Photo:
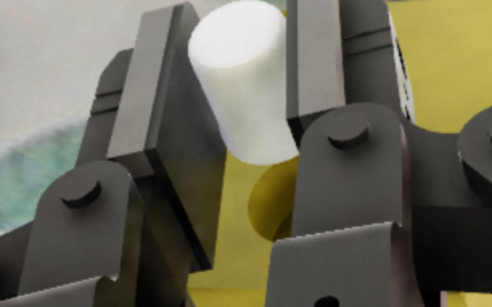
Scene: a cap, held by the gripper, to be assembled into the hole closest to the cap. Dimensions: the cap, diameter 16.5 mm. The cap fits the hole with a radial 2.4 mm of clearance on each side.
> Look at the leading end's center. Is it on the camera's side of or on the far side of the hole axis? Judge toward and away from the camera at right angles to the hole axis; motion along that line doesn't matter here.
Camera's side

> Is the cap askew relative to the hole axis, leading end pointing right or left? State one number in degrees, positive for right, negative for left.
0

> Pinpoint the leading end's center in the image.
(276, 123)

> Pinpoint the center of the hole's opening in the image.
(308, 194)

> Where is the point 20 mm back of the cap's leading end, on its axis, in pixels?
(233, 30)

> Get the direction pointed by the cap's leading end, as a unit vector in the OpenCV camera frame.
[0.28, 0.68, 0.67]

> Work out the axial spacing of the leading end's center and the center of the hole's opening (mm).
20.2 mm

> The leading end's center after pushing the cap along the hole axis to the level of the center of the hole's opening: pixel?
(315, 208)
